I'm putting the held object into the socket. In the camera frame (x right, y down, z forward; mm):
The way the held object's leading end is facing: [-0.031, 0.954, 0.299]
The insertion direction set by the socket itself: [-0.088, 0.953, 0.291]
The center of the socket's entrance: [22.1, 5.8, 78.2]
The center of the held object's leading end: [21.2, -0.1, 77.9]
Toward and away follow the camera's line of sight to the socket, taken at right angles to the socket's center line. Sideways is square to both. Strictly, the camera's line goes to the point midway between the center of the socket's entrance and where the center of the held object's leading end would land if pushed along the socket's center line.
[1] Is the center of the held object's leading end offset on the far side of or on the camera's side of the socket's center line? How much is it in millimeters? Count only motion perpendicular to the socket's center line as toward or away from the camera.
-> far side, 0.9 mm
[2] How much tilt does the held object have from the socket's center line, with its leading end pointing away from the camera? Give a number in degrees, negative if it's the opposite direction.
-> 1
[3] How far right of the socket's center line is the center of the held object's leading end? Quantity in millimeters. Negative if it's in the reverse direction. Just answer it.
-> -1.8
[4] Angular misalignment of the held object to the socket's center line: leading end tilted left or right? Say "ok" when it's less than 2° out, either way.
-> right
